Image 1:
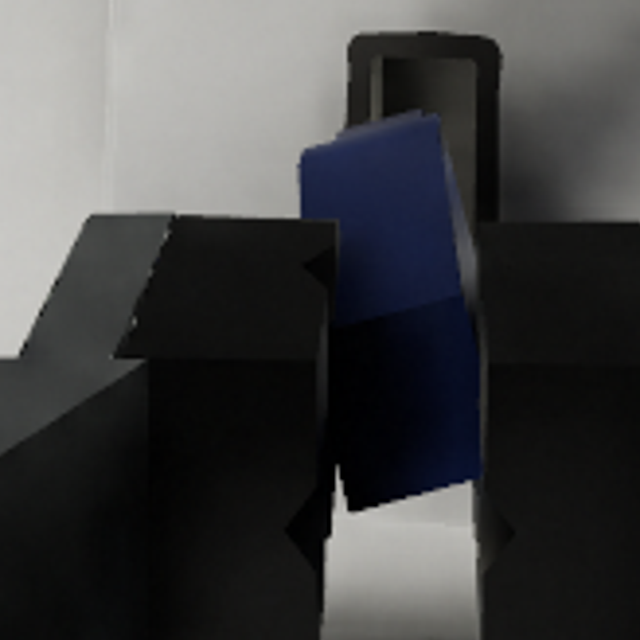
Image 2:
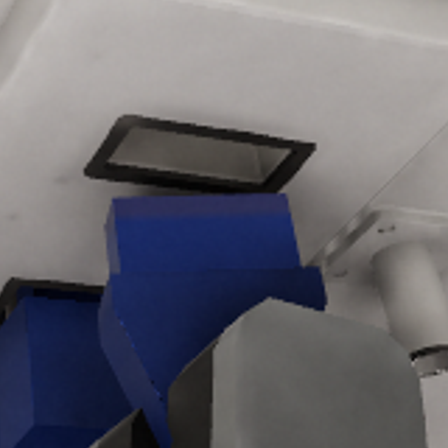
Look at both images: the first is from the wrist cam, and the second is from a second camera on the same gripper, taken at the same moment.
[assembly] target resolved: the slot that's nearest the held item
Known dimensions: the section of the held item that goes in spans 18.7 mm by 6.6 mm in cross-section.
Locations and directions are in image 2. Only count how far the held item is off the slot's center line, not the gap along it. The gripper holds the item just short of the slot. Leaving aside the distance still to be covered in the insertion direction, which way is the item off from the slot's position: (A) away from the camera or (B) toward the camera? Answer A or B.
B
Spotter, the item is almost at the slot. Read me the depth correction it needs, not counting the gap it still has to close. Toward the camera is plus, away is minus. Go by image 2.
-1.2 mm
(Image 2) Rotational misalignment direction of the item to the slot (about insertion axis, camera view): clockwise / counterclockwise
counterclockwise
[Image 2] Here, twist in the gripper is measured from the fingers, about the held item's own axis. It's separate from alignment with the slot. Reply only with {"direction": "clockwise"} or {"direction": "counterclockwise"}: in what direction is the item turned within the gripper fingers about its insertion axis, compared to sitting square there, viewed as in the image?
{"direction": "counterclockwise"}
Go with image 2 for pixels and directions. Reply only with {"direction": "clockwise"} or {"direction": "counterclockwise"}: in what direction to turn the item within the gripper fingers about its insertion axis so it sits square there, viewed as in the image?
{"direction": "clockwise"}
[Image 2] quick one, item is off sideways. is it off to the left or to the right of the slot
to the left
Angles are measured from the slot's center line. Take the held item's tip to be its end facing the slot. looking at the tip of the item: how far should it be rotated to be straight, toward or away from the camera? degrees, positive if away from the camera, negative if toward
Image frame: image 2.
+3.3°
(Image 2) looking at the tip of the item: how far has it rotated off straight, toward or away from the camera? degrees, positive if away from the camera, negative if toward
-3.3°
